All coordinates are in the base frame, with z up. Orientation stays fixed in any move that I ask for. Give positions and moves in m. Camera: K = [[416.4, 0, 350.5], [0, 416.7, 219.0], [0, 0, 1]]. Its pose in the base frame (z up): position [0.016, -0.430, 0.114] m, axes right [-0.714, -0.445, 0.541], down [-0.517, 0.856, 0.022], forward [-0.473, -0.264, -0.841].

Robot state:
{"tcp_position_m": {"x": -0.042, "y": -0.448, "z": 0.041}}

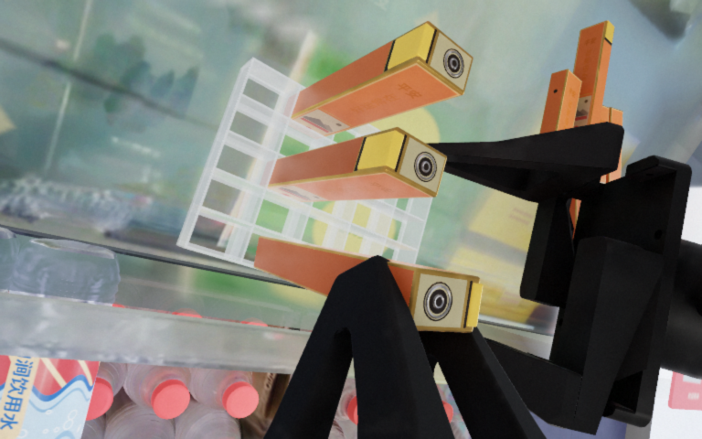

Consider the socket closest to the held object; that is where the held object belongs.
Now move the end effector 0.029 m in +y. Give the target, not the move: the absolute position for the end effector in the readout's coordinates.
{"x": -0.042, "y": -0.419, "z": 0.041}
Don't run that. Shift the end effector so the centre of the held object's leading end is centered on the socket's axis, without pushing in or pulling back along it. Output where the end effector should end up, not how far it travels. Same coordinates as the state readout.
{"x": -0.042, "y": -0.448, "z": 0.041}
